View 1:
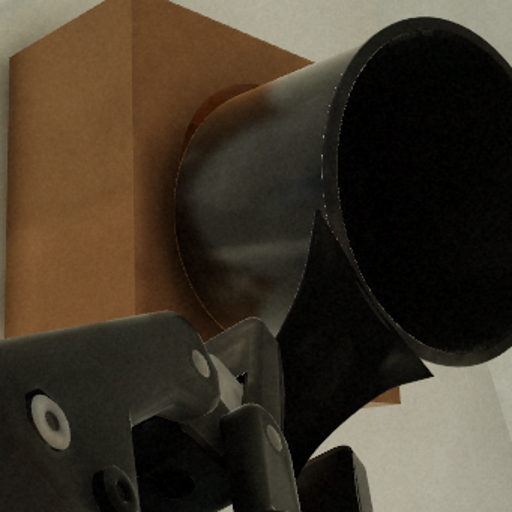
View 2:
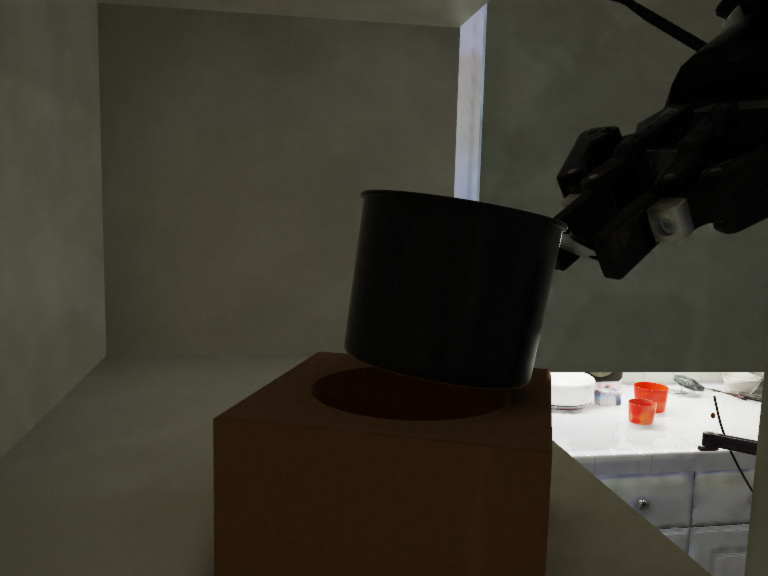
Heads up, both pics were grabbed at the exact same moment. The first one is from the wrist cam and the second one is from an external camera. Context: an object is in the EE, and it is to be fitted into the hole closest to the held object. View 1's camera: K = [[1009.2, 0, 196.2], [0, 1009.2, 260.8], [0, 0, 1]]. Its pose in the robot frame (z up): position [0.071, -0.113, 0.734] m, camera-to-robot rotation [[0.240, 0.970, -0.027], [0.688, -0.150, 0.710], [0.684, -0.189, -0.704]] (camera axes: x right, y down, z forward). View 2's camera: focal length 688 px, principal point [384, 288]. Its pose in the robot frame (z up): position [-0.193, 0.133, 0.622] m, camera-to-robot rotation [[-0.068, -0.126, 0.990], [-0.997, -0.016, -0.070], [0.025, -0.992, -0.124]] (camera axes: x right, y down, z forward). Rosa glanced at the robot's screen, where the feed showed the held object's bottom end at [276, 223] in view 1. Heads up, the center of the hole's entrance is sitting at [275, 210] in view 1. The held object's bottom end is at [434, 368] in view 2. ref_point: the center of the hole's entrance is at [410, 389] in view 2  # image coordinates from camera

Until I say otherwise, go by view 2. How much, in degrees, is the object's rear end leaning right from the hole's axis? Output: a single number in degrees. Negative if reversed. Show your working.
Leading end at [434, 368]
50 mm back along its center line: [457, 237]
If it were straight, that would be at [439, 235]
The difference has a component of 18.8 px right
At about 2.7 px/mm, that's 18.8 / 2.7 = 7.0 mm
Its rear end leans asin(7.0 / 50) = 8° that way, so its leading end points left
So: 8

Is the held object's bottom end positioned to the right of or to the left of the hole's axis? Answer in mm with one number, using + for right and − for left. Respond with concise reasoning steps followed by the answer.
Leading end at [434, 368], hole at [410, 389]
Gap along the axis ≈ 7.1 mm
Pushed straight in, it lands at [434, 386]
Its miss has a component of 23.9 px right
Scale that way ≈ 2.67 px/mm
Offset = 23.9 / 2.67 = 9.0 mm
So: 9.0

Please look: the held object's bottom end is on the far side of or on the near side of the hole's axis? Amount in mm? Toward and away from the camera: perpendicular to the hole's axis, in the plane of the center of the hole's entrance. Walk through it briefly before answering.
View 2: leading end at [434, 368], hole at [410, 389]
View 1: leading end at [276, 223], hole at [275, 210]
Let g be the gap along the axis, d the offset away from view 2's camera, and s the offset to the right in view 2
s ≈ 9.0 mm
In view 2 it looks 8.2 mm out along the axis: 0.96 g + 0.27 d = 8.2
In view 1 it looks 3.2 mm across the axis (down is positive): 0.98 d - 0.2 s = 3.2
Solving: g = 7.1 mm, d = 5.1 mm
So: far side, 5.1 mm

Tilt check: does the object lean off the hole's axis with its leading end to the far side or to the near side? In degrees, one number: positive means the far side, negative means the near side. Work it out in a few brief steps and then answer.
If it were straight, the object would be seen about 76° from end-on
It's seen about 82° from end-on
Its rear end leans 82 - 76 = 6° to the far side, so its leading end points to the near side
So: -6
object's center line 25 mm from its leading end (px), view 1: [341, 210]
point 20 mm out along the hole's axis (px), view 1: [331, 193]
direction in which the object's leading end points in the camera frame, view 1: [-0.59, 0.09, 0.80]
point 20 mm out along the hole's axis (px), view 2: [411, 336]
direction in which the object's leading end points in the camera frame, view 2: [-0.17, 0.98, 0.04]
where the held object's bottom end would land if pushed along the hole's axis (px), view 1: [256, 228]
